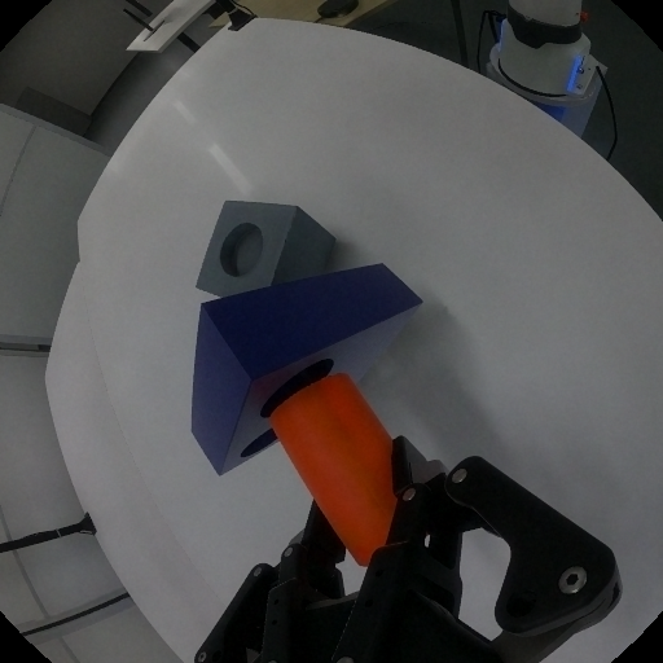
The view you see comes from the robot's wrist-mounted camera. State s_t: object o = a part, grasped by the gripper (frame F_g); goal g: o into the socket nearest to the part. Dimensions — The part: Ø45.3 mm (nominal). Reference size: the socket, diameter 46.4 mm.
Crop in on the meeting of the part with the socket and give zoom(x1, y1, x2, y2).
zoom(190, 310, 440, 560)
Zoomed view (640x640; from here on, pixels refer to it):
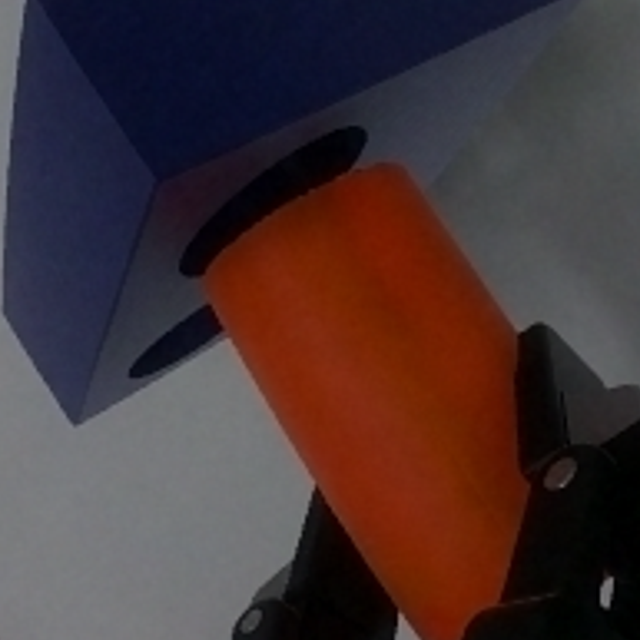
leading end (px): (306, 231)
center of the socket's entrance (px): (276, 205)
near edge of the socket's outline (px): (254, 178)
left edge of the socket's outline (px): (184, 276)
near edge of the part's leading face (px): (285, 202)
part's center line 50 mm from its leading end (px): (447, 455)
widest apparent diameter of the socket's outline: 233 px
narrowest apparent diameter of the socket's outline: 60 px
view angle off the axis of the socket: 75°
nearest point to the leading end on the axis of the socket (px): (302, 238)
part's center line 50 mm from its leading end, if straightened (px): (476, 432)
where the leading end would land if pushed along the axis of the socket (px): (279, 197)

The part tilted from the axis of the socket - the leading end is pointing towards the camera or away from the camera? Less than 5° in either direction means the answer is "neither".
neither

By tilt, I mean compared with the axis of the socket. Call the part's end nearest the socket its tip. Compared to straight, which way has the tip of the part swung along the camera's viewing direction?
Away from the camera

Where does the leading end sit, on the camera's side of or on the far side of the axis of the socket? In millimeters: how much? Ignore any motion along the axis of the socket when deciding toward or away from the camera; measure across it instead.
Can't tell exactly from this view: somewhere between 11.0 mm to the camera's side and 0.0 mm. I'd look again from closer, or from another side.

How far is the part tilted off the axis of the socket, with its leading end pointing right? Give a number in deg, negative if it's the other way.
8

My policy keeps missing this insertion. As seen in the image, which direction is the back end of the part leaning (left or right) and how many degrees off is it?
Left, 8 degrees
